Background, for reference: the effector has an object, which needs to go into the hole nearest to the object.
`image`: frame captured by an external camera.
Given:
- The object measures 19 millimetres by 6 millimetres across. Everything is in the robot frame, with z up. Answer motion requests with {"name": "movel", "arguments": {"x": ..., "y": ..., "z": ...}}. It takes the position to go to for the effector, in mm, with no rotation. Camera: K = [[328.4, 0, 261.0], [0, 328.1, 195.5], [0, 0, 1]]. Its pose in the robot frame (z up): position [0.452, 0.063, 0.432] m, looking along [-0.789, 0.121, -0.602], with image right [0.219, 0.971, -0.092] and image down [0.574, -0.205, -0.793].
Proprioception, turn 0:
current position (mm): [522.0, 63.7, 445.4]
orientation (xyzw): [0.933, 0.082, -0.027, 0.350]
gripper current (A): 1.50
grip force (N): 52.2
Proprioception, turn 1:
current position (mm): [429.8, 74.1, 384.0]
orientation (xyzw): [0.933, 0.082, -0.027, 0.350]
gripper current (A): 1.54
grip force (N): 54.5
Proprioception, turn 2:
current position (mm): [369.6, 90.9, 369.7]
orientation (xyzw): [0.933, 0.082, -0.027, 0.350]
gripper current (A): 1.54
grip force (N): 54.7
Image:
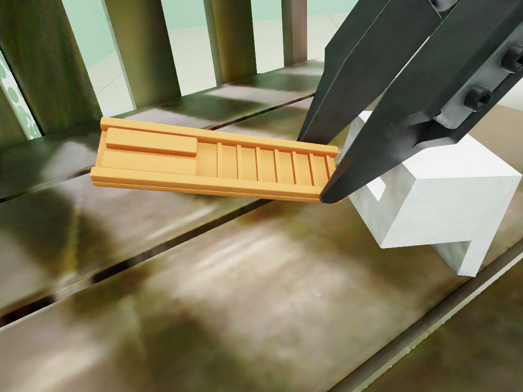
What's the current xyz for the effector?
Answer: [369.6, 90.9, 369.7]

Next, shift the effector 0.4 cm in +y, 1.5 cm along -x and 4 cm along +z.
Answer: {"name": "movel", "arguments": {"x": 354.6, "y": 94.9, "z": 409.7}}

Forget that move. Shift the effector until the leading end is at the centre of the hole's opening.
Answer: {"name": "movel", "arguments": {"x": 369.9, "y": 101.3, "z": 367.4}}

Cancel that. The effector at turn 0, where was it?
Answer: [522.0, 63.7, 445.4]
